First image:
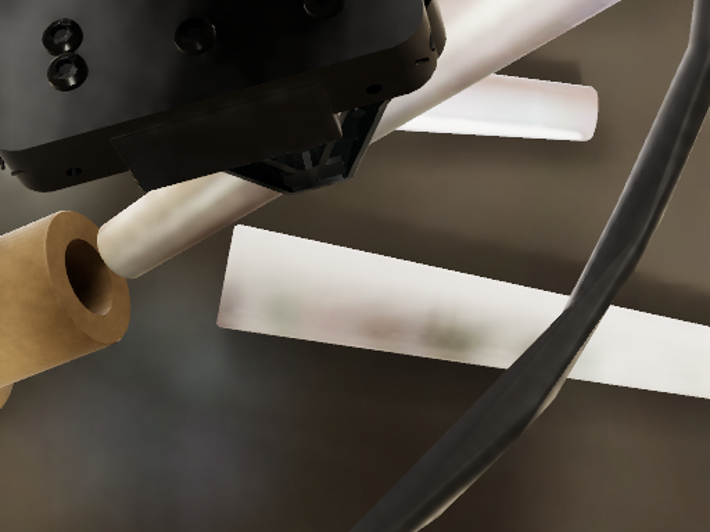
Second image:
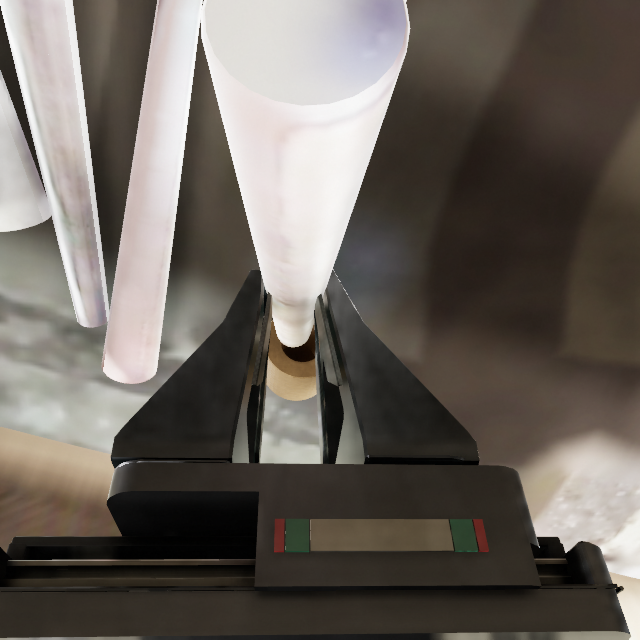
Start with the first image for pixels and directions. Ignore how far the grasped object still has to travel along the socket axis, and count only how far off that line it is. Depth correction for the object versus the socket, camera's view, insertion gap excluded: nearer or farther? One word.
nearer

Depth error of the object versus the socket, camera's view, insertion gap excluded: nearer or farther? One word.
farther

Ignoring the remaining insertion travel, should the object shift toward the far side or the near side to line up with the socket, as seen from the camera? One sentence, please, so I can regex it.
It should shift toward the near side.

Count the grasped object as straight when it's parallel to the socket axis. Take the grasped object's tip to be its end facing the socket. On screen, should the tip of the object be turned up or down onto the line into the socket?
up

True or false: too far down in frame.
False

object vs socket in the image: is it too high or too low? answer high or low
high

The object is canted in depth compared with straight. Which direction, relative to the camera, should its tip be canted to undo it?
Toward the camera
